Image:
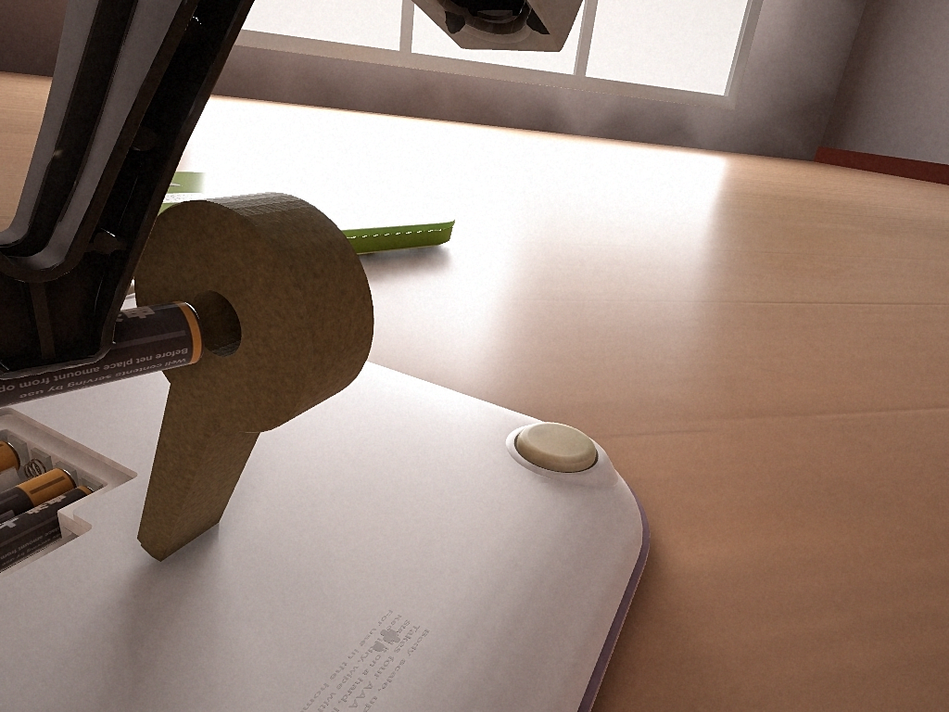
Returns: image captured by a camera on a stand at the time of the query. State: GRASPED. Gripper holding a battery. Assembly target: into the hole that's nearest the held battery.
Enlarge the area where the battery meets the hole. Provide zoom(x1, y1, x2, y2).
zoom(50, 240, 250, 440)
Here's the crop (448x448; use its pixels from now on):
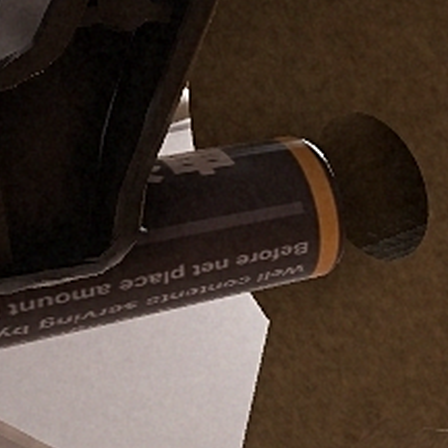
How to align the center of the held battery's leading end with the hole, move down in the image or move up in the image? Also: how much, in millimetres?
0 mm
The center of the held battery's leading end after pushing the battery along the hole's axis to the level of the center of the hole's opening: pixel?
(371, 185)
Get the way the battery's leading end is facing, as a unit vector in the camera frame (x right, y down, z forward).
[0.65, -0.22, 0.73]
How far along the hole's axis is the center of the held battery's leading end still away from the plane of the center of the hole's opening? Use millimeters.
5 mm
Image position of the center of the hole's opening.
(370, 187)
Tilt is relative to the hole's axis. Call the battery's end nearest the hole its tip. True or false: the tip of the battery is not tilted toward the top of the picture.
True
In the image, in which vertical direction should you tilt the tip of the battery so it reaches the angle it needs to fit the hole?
Up
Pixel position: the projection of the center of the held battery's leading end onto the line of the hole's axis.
(315, 205)
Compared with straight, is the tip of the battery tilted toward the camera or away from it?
The tip is tilted 13° toward the camera.
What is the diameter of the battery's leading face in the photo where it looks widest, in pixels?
142 px
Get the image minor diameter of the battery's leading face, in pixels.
60 px
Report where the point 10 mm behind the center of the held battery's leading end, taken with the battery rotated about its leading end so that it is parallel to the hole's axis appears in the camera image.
(189, 245)
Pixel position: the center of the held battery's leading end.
(316, 204)
